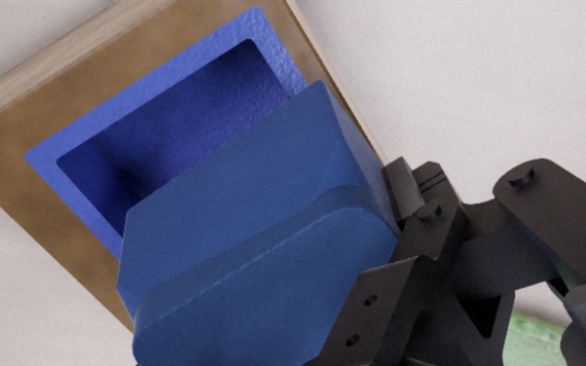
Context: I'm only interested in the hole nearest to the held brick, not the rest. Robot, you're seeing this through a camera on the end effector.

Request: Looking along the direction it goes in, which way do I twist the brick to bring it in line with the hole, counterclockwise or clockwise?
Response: Twist it 4° clockwise.
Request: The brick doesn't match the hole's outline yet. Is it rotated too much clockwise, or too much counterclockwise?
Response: It's rotated too much counterclockwise.
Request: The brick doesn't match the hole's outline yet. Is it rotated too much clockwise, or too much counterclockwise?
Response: It's rotated too much counterclockwise.
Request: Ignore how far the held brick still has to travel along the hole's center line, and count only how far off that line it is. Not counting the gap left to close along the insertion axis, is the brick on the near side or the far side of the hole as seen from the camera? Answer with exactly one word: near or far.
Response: far
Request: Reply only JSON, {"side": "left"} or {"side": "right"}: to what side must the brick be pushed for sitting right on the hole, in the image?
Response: {"side": "left"}
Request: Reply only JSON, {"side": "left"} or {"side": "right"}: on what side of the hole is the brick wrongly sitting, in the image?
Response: {"side": "right"}
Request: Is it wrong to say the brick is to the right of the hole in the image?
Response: No
